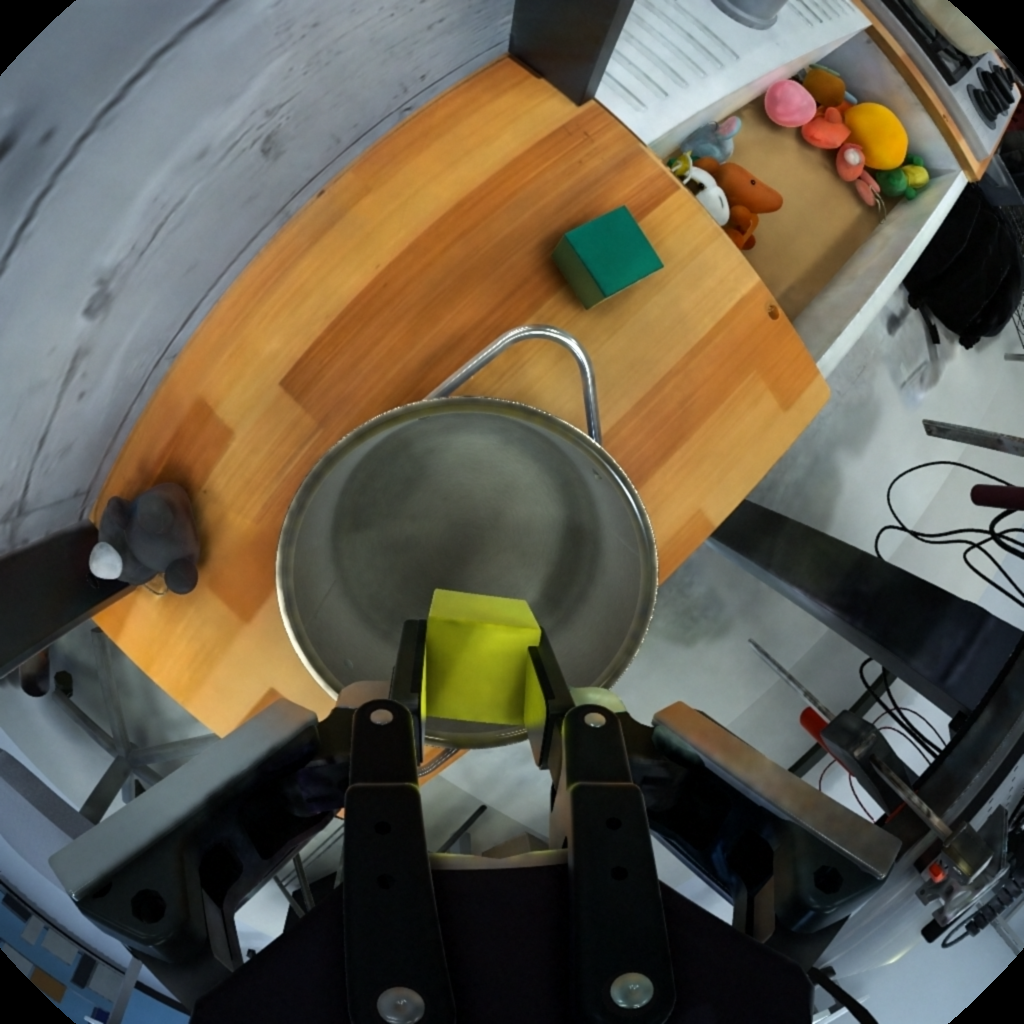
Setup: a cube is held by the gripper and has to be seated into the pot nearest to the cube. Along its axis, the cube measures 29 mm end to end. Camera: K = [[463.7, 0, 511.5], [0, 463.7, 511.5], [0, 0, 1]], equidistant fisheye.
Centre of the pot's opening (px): (467, 602)
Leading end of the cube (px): (474, 637)
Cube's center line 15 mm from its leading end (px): (476, 654)
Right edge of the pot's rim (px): (651, 591)
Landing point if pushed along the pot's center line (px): (474, 629)
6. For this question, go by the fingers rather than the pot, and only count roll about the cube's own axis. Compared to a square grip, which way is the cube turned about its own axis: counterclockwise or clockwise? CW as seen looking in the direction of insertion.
Clockwise
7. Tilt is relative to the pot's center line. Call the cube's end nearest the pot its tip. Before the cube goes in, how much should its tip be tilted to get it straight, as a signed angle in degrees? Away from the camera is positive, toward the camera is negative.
-10°
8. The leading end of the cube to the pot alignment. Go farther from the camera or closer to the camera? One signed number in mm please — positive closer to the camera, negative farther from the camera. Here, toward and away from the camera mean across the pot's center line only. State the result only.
9.8
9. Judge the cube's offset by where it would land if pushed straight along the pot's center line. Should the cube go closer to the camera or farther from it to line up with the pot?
Closer
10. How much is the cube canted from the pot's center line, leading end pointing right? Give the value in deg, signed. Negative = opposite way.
0
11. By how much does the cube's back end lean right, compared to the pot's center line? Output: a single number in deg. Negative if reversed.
0
